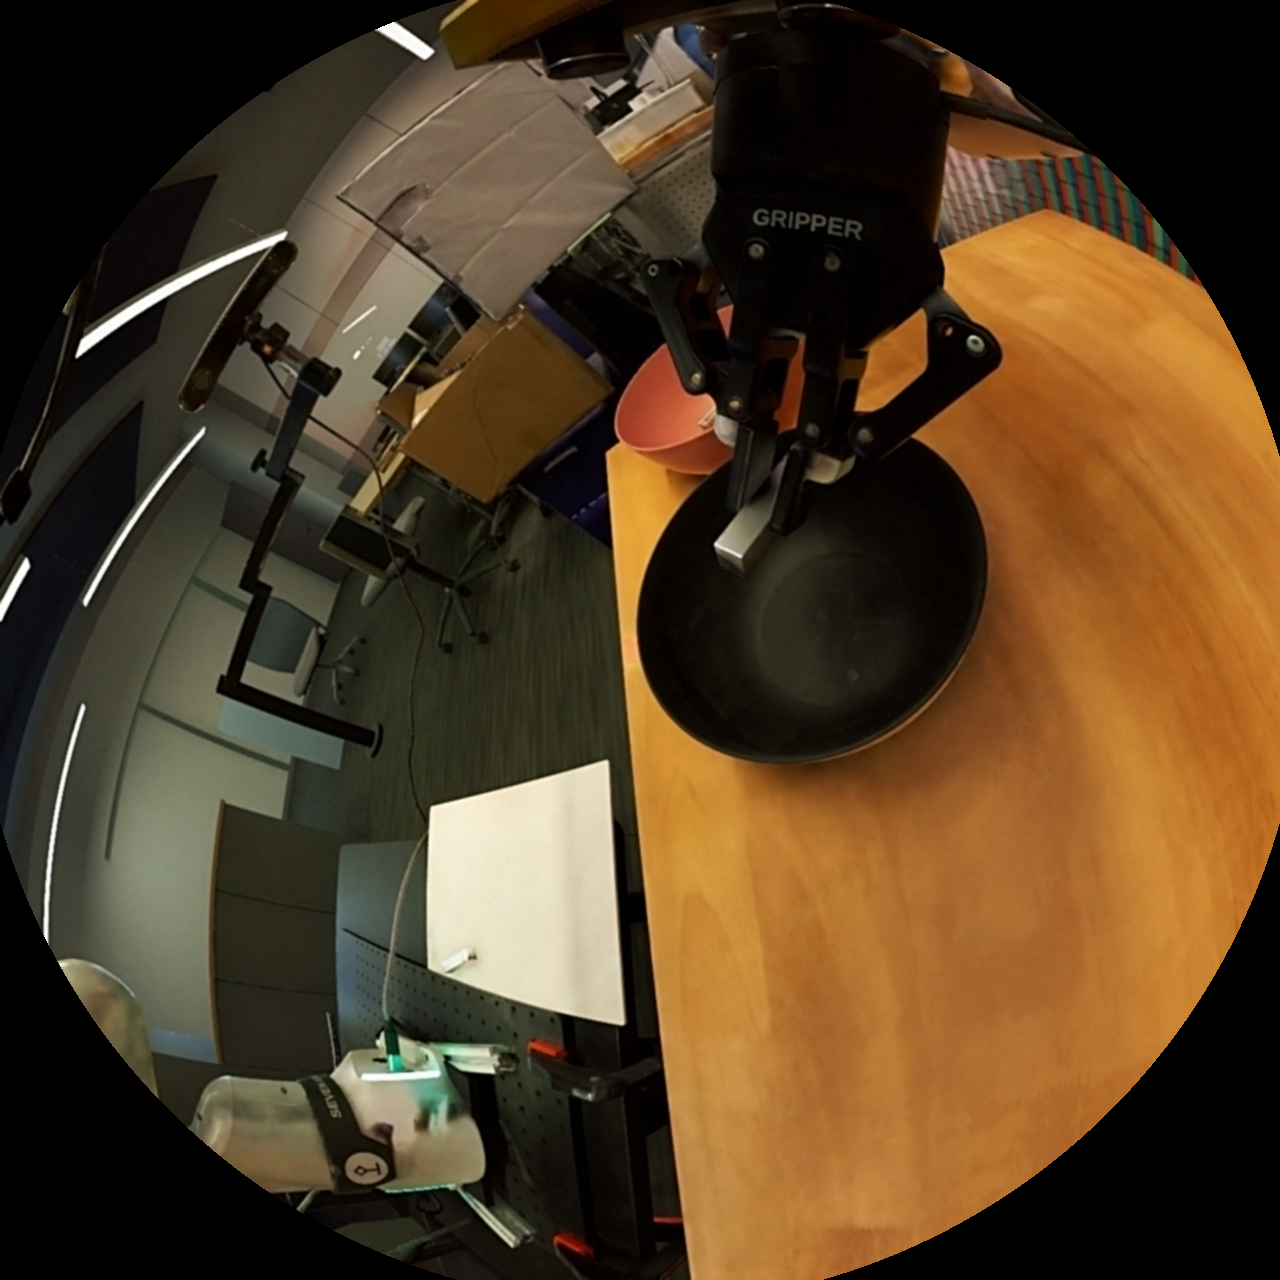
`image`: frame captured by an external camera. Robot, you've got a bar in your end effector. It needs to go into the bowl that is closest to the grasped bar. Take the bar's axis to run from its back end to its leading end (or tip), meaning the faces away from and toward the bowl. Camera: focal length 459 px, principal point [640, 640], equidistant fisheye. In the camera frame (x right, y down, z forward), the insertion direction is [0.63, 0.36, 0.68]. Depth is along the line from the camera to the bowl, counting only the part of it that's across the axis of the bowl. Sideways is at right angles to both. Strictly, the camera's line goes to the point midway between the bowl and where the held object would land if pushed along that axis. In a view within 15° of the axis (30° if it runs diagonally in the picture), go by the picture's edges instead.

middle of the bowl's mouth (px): [787, 562]
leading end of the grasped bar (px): [770, 523]
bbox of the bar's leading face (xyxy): [720, 475, 815, 580]
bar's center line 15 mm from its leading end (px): [767, 501]
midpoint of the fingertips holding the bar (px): [765, 514]
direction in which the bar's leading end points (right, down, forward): [0.31, 0.40, 0.87]
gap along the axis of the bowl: 13.9 mm
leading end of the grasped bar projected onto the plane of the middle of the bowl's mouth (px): [784, 540]

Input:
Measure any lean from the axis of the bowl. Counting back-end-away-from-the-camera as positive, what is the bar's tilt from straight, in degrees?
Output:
-11 degrees

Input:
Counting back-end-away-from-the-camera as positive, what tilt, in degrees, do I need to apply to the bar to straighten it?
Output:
11 degrees

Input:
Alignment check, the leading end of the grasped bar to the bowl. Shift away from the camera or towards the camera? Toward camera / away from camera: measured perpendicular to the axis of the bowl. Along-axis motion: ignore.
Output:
towards

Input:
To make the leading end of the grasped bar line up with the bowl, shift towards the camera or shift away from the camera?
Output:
towards

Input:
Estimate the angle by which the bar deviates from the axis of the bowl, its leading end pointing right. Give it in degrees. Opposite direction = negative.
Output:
-19

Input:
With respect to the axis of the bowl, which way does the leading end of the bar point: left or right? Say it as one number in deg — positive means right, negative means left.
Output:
-19
